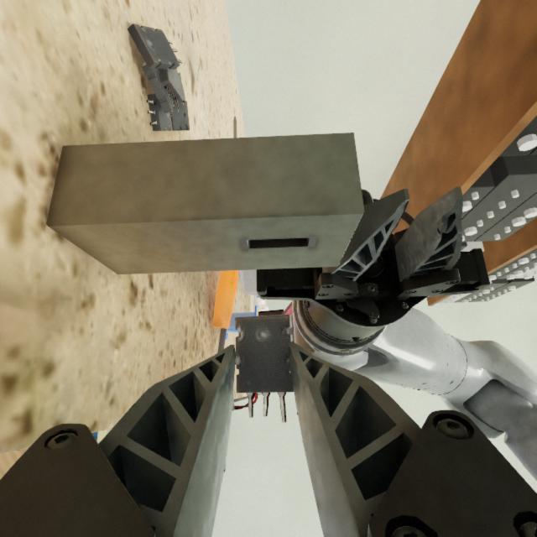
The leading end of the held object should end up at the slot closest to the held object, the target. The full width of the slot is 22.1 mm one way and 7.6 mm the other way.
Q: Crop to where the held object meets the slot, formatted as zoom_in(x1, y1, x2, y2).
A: zoom_in(110, 180, 400, 470)
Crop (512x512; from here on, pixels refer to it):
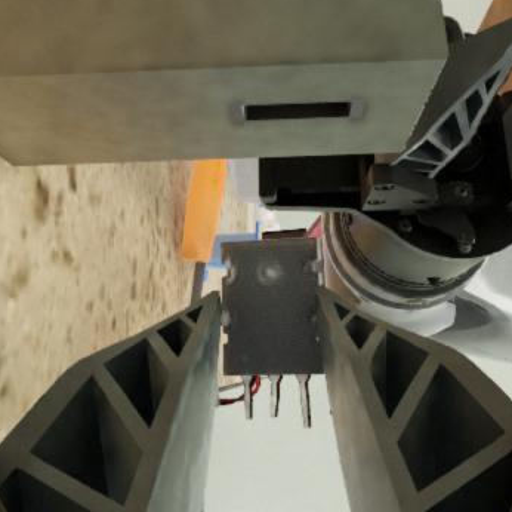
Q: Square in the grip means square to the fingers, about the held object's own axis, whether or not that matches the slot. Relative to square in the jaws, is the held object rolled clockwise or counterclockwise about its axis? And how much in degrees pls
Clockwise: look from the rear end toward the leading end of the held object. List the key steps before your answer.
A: Across its leading end, its midline runs from (223, 242) to (318, 237)
Square in the fingers, that would run from (221, 242) to (318, 238)
So it's rolled about 12° counterclockwise
Answer: 12 deg counterclockwise
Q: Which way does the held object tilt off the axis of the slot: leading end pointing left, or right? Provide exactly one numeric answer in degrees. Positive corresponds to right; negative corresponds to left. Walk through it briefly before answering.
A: Leading end at (270, 240)
30 mm back along its center line: (276, 398)
If it were straight, that would be at (273, 401)
The difference has a component of 2.1 px right
At about 5.31 px/mm, that's 2.1 / 5.31 = 0.4 mm
Its rear end leans asin(0.4 / 30) = 1° that way, so its leading end points left
Answer: -1
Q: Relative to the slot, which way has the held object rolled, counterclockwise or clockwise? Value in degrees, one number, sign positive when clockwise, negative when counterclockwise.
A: -9
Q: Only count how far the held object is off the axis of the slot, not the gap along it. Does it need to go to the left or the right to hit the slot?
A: right
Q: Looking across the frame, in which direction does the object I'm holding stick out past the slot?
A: To the left.
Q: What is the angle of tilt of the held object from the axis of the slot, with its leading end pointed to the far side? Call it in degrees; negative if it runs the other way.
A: -8
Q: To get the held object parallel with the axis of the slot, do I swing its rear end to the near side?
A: Yes
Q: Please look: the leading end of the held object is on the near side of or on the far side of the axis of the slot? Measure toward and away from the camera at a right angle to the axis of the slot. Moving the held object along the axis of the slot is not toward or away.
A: Far side
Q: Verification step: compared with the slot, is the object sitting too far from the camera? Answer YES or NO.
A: YES
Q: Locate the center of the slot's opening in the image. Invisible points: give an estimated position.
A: (296, 111)
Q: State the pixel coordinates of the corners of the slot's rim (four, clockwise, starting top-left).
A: (241, 105), (352, 101), (349, 116), (244, 120)
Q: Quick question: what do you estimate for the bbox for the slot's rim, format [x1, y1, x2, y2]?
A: [241, 101, 352, 120]
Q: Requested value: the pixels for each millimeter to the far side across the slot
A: 2.0
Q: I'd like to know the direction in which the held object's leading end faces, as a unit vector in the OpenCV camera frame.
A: [-0.04, -0.98, 0.20]
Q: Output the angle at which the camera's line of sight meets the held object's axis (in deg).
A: 86
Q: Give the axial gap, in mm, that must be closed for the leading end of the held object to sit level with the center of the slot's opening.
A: 25.2 mm
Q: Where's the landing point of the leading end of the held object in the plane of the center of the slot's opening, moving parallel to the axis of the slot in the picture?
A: (267, 124)
